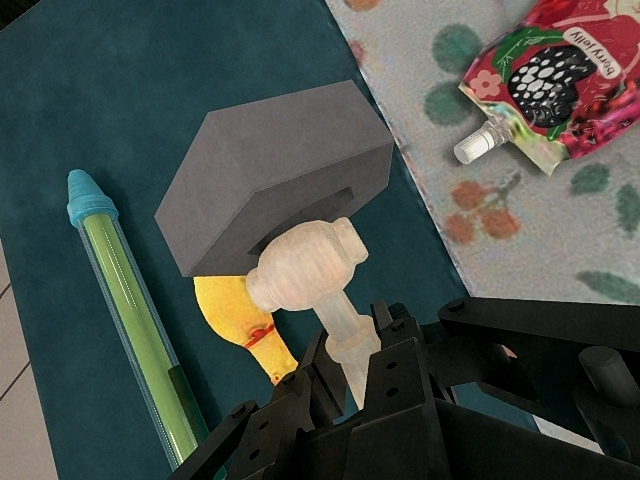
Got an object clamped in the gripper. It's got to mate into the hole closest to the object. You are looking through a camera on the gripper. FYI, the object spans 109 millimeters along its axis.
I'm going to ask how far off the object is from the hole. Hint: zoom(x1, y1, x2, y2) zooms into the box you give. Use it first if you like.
zoom(110, 130, 430, 450)
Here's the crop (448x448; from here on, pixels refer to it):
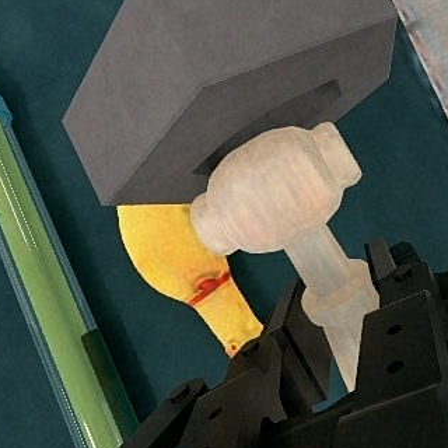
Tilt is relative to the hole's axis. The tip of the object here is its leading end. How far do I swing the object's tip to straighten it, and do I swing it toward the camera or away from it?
21.4°, away from the camera
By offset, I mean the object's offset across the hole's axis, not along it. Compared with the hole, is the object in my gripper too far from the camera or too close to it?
It's too close to the camera.
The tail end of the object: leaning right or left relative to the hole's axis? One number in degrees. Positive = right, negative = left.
+1.1
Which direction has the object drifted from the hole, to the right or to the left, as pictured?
It has drifted to the left.
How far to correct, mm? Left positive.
-8 mm
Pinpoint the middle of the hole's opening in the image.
(270, 132)
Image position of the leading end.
(246, 142)
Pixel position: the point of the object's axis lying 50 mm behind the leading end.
(334, 284)
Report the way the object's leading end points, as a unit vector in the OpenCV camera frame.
[-0.51, -0.84, -0.17]
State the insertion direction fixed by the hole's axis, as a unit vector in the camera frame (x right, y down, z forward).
[-0.51, -0.84, 0.20]
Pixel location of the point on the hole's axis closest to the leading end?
(274, 139)
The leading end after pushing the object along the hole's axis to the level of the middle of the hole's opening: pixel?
(241, 134)
